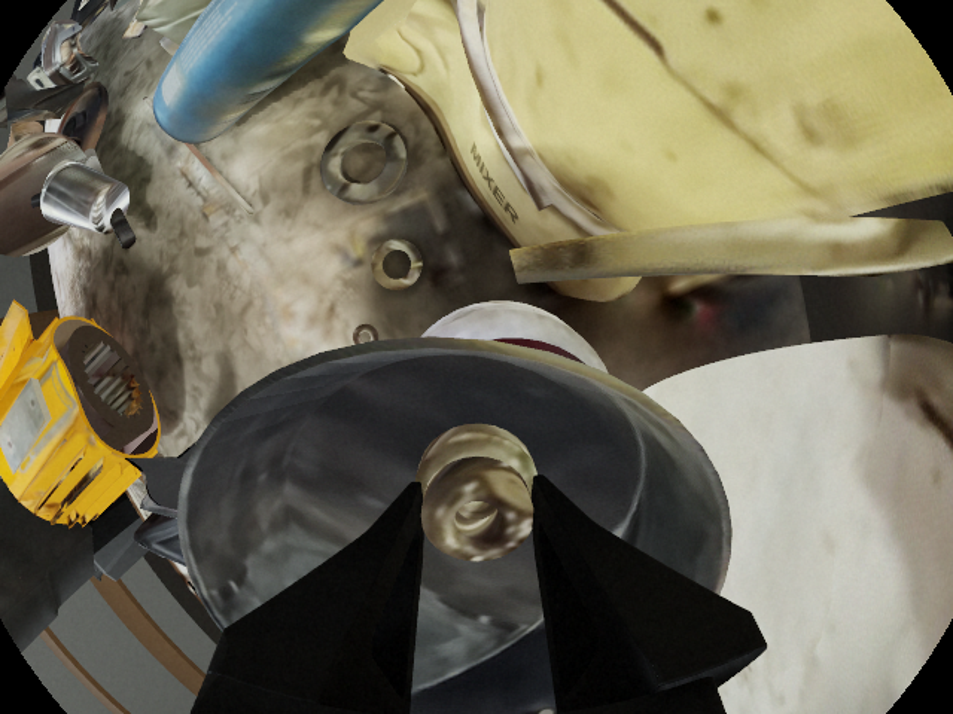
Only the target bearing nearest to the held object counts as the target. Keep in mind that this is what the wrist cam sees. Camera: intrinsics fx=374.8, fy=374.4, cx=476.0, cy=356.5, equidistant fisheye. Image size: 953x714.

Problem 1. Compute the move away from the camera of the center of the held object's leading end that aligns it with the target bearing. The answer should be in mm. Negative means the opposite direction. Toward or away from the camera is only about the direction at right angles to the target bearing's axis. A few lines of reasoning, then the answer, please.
Leading end at [477, 502], target bearing at [477, 492]
Gap along the axis ≈ 0.5 mm
Pushed straight on, it lands at [477, 501]
Its miss has a component of 9.6 px further from the camera
Scale that way ≈ 2.6 px/mm
Offset = 9.6 / 2.6 = 3.7 mm
So: -3.7
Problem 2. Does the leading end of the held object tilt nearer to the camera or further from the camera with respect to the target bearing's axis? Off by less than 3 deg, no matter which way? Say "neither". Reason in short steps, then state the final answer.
Leading end at [477, 502]
10 mm back along its center line: [477, 520]
If it were straight, that would be at [477, 520]
The difference has a component of 0.4 px further from the camera
At about 2.66 px/mm, that's 0.4 / 2.66 = 0.2 mm
Its tail end leans asin(0.2 / 10) = 1° that way, so its leading end points nearer to the camera
So: neither
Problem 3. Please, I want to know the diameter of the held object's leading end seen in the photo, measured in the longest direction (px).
105
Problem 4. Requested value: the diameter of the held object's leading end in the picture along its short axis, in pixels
86
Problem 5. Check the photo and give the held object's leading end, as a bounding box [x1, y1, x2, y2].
[424, 456, 529, 542]
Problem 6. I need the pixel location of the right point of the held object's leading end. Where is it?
[529, 500]
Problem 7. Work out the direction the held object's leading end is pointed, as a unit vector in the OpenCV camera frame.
[-0.02, -0.19, 0.98]
